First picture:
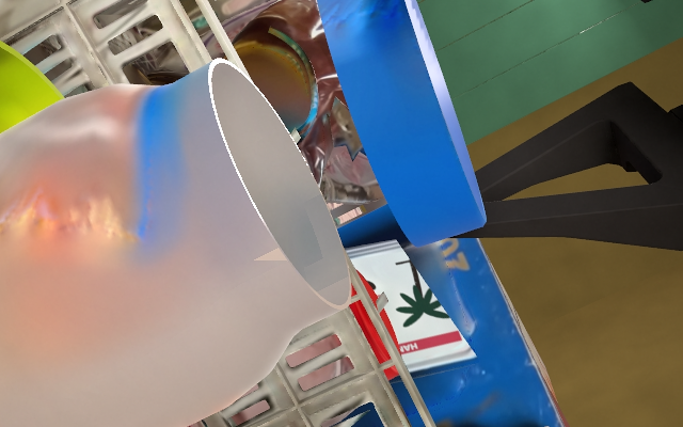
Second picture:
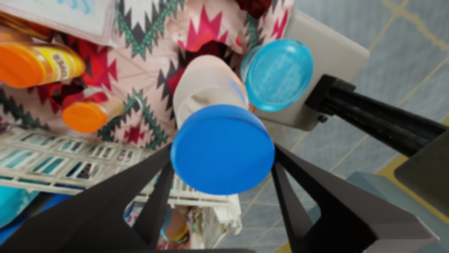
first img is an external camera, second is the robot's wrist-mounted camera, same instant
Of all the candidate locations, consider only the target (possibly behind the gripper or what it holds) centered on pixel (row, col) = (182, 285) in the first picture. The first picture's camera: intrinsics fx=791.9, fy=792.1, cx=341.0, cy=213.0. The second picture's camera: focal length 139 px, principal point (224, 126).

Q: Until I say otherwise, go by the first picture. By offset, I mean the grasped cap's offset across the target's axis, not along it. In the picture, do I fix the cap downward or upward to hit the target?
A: Fix it downward in the picture.

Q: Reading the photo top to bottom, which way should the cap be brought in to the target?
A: Toward the bottom

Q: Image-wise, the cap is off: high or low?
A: High

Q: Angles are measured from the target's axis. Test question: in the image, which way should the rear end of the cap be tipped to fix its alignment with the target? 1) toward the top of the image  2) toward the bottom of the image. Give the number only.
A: 1

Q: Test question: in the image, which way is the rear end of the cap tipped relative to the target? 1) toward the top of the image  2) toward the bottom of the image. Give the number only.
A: 2

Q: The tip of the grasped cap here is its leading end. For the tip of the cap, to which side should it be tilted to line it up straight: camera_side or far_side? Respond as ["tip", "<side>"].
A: ["tip", "camera_side"]

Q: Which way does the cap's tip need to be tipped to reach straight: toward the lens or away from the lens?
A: Toward the lens, by 2°.

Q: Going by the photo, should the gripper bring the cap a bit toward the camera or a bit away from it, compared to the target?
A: A bit toward the camera, 4.3 mm.
